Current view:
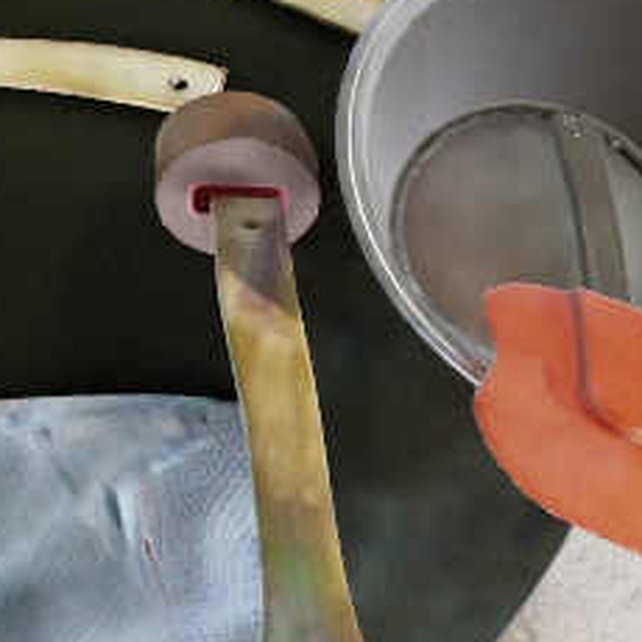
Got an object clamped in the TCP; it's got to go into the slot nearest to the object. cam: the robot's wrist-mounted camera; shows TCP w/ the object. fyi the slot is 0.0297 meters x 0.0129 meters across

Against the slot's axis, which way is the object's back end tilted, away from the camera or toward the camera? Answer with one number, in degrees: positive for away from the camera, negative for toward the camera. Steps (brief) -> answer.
Leading end at (247, 202)
50 mm back along its center line: (260, 280)
If it were straight, that would be at (256, 286)
The difference has a component of 5.6 px toward the camera
At about 2.43 px/mm, that's 5.6 / 2.43 = 2.3 mm
Its back end leans asin(2.3 / 50) = 3° that way, so its leading end points away from the camera
=> -3
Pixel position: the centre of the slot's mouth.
(238, 200)
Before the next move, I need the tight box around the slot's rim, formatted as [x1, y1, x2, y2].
[192, 185, 283, 216]
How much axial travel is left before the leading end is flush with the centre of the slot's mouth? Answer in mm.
2.1 mm
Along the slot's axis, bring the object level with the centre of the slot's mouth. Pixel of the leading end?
(246, 199)
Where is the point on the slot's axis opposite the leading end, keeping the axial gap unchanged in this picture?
(238, 203)
